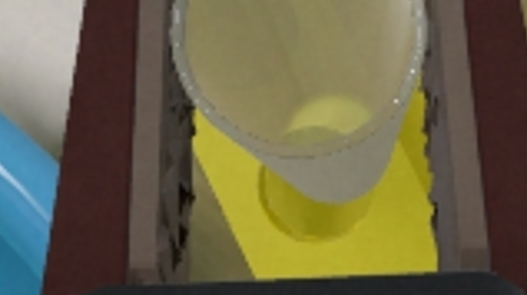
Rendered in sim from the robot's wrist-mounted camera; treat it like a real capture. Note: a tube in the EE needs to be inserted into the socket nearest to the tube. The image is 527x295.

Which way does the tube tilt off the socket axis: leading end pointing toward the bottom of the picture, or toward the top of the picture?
down
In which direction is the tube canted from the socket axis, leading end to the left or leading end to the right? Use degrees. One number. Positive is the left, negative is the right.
+1
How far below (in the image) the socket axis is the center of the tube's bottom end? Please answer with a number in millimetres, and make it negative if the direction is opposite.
-7
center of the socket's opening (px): x=315, y=184
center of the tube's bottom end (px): x=335, y=149
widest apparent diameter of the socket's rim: 118 px
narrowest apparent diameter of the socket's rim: 116 px
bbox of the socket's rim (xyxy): [257, 126, 374, 243]
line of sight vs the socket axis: 2°
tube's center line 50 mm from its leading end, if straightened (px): x=326, y=148
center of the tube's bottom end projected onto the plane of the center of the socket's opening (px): x=337, y=149
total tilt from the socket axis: 3°
